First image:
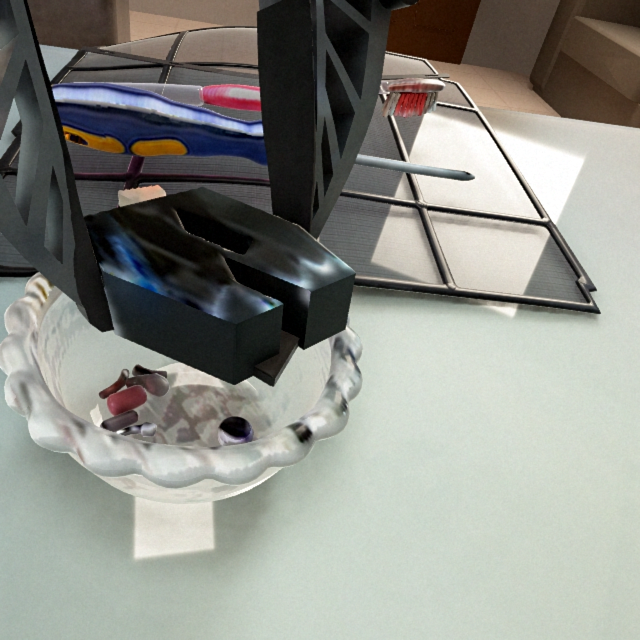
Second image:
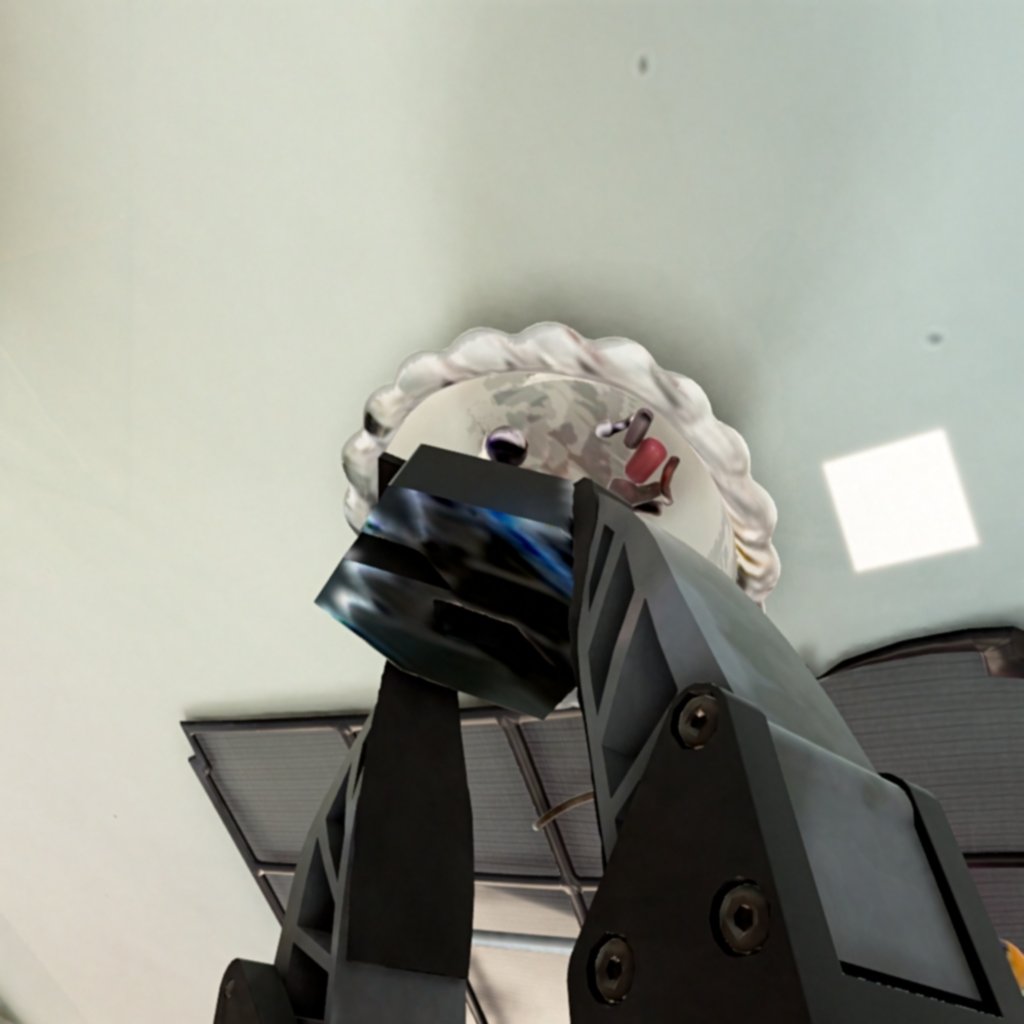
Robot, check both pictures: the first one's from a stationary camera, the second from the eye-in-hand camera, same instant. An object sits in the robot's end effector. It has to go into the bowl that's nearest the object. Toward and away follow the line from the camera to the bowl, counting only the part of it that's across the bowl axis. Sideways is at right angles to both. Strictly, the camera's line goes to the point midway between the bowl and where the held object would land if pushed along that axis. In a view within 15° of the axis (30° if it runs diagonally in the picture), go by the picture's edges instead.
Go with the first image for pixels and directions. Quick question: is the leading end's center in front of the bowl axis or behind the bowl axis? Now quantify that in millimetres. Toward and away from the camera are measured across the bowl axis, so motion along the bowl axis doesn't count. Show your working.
The first image: leading end at (214, 306), bowl at (193, 323)
The second image: leading end at (494, 554), bowl at (544, 547)
Let g be the gap along the axis, d the offset away from the first image's camera, and s the offset to the right in the first image
s ≈ 4.7 mm
In the first image it looks 4.3 mm out along the axis: 0.74 g + 0.67 d - 0.01 s = 4.3
In the second image it looks -7.8 mm across the axis (right is positive): 0.68 d - 0.74 s = -7.8
Solving: g = 11.6 mm, d = -6.4 mm
=> 6.4 mm in front
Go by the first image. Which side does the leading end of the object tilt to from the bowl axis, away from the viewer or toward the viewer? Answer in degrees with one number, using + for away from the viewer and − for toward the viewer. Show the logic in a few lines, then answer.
If it were straight, the object would be seen about 50° from end-on
It's seen about 51° from end-on
Its back end leans 51 - 50 = 1° away from the viewer, so its leading end points toward the viewer
=> -1
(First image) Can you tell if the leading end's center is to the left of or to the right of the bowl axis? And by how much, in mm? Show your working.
Leading end at (214, 306), bowl at (193, 323)
Gap along the axis ≈ 11.7 mm
Pushed straight in, it lands at (212, 341)
Its miss has a component of 19.1 px to the right
Scale that way ≈ 4.05 px/mm
Offset = 19.1 / 4.05 = 4.7 mm
=> 4.7 mm right
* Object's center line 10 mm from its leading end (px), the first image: (216, 271)
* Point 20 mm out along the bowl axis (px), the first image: (196, 259)
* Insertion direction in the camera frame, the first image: [-0.17, 0.75, 0.64]
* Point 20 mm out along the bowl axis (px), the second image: (516, 603)
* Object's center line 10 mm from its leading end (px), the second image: (478, 584)
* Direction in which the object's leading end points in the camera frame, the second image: [0.27, -0.49, 0.83]
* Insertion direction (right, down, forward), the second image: [0.28, -0.48, 0.83]
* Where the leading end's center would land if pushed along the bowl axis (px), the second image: (511, 524)
